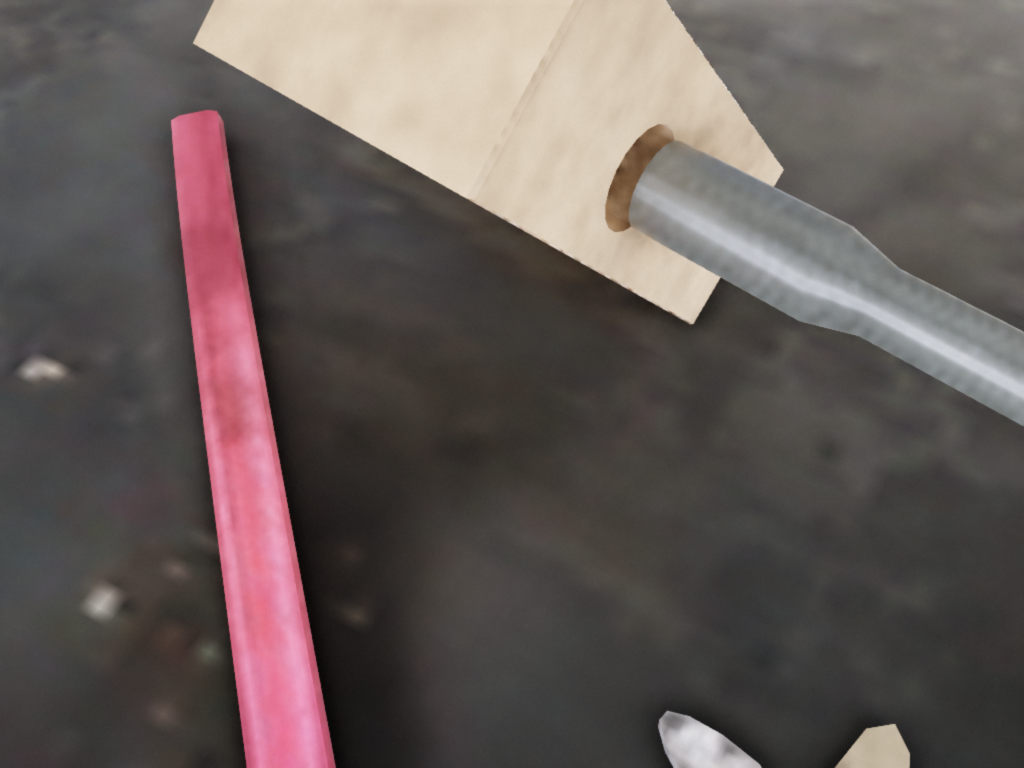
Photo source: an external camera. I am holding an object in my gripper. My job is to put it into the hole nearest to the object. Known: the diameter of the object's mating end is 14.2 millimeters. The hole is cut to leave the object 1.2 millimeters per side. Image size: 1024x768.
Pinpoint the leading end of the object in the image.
[658, 186]
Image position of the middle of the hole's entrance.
[640, 179]
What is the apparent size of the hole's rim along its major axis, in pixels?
119
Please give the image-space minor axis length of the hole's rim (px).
48
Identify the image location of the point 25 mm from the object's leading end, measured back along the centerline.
[806, 264]
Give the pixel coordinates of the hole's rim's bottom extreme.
[613, 231]
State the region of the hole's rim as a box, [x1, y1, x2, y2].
[605, 124, 674, 231]
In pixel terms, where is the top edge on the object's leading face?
[682, 141]
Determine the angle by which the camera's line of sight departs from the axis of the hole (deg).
66
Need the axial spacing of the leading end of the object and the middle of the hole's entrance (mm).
1.6
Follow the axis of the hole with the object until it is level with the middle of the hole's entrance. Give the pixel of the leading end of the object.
[649, 181]
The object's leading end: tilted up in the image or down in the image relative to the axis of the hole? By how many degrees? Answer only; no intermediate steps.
1 degree up
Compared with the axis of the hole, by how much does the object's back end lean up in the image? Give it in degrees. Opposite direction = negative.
-1
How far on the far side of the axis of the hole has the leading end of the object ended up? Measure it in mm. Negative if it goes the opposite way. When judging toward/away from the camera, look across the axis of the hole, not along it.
3.2
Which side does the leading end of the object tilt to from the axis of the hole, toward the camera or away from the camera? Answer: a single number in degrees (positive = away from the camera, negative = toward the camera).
0
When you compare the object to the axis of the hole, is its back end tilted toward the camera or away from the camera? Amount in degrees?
0 degrees
